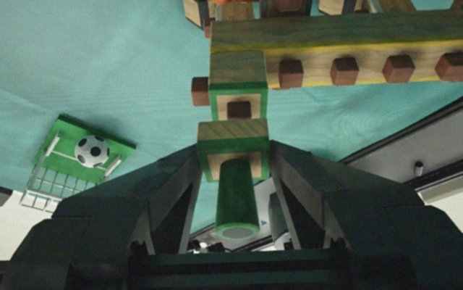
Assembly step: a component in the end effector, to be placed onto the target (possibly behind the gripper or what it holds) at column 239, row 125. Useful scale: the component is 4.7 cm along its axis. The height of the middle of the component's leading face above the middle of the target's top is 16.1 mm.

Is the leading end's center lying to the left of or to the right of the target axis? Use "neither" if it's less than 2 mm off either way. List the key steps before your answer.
Leading end at (234, 138), target at (239, 125)
Gap along the axis ≈ 16.1 mm
Pushed straight on, it lands at (233, 113)
Its miss has a component of 5.4 px to the left
Scale that way ≈ 1.9 px/mm
Offset = 5.4 / 1.9 = 2.8 mm
So: left
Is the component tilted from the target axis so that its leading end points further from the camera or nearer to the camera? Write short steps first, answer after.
If it were straight, the component would be seen about 52° from end-on
It's seen about 56° from end-on
Its back end leans 56 - 52 = 4° further from the camera, so its leading end points nearer to the camera
So: nearer
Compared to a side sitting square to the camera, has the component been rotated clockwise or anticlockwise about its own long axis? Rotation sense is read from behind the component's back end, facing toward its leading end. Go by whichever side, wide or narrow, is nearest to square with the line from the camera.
anticlockwise
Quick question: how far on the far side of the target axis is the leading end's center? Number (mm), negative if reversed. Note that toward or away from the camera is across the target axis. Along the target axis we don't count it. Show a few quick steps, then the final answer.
Leading end at (234, 138), target at (239, 125)
Gap along the axis ≈ 16.1 mm
Pushed straight on, it lands at (233, 113)
Its miss has a component of 11.8 px nearer to the camera
Scale that way ≈ 1.27 px/mm
Offset = 11.8 / 1.27 = 9.3 mm
So: -9.3
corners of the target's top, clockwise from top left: (227, 117), (251, 116), (251, 132), (228, 133)
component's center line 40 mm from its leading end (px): (236, 216)
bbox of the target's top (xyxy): [227, 116, 251, 133]
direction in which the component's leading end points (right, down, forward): [-0.02, -0.84, 0.55]
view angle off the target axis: 49 deg
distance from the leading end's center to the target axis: 9.7 mm
